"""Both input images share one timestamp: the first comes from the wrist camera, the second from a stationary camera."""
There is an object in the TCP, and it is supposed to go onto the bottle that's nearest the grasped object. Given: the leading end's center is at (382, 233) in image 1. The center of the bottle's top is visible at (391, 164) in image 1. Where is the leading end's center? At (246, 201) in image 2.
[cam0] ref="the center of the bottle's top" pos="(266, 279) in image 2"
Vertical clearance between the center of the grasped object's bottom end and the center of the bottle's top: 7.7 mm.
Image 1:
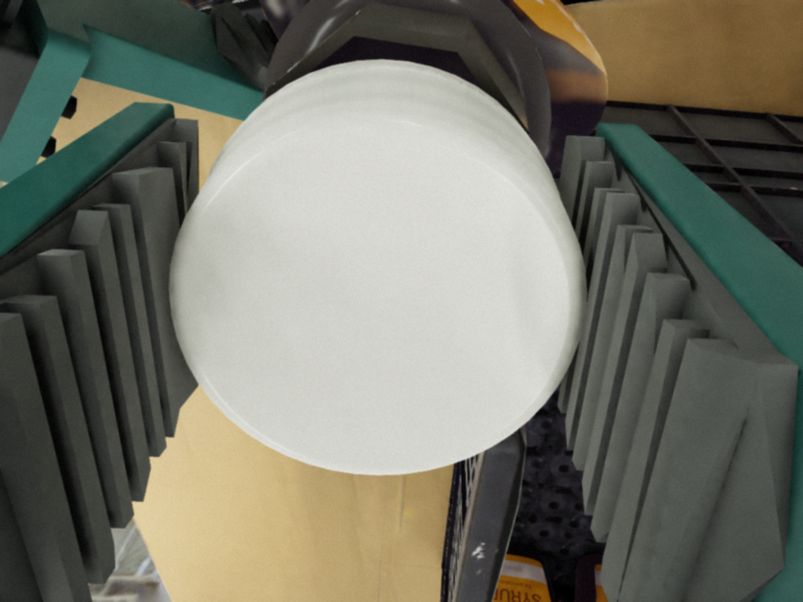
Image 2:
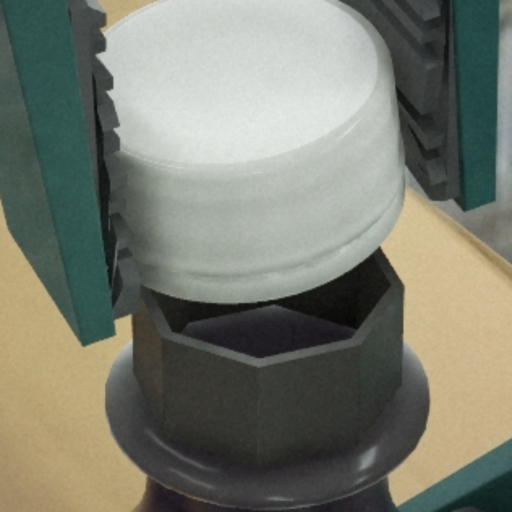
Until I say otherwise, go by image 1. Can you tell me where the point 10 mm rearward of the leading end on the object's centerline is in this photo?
(380, 276)

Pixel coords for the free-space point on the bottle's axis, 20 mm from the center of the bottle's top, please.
(363, 234)

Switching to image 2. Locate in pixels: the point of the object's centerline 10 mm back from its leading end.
(237, 133)

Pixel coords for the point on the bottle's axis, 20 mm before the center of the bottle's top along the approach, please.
(267, 138)

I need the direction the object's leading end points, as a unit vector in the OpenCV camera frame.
[0.11, 0.77, 0.63]

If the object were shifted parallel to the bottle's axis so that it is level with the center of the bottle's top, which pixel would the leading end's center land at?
(246, 254)

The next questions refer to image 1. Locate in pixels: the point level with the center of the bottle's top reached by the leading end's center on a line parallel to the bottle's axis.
(391, 207)

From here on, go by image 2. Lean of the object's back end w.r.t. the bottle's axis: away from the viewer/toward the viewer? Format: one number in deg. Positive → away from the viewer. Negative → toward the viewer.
-3

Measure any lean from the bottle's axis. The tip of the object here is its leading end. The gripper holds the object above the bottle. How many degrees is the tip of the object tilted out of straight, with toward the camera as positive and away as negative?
-3°

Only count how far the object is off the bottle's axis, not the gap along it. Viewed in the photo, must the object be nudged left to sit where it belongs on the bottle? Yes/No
No

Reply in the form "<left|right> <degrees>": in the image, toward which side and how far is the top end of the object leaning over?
left 6

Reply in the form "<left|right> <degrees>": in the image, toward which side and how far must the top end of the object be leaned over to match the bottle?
right 6

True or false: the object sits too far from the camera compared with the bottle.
True

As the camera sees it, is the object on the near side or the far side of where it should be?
the far side
